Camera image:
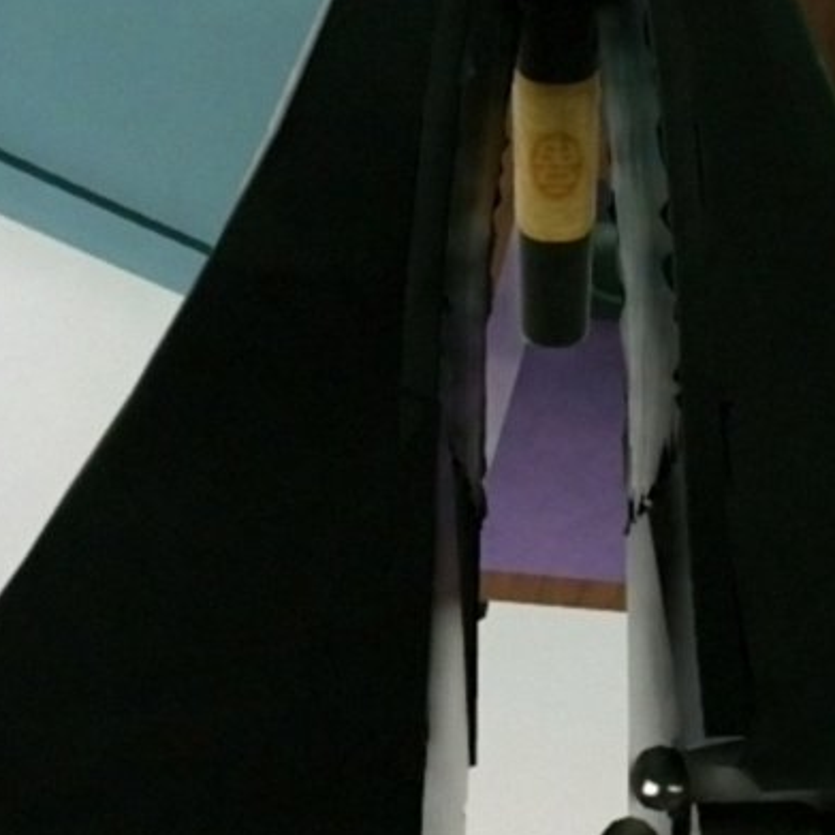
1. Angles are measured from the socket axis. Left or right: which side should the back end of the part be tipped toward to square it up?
Right
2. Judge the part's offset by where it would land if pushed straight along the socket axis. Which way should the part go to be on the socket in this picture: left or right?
right
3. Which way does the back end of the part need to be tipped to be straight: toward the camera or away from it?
The back end needs to be tipped away from the camera.
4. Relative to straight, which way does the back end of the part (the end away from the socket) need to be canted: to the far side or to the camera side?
Far side
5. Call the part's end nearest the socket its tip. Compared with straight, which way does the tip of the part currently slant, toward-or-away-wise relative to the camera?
Away from the camera
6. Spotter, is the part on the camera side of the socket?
Yes
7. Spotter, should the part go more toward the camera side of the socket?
No
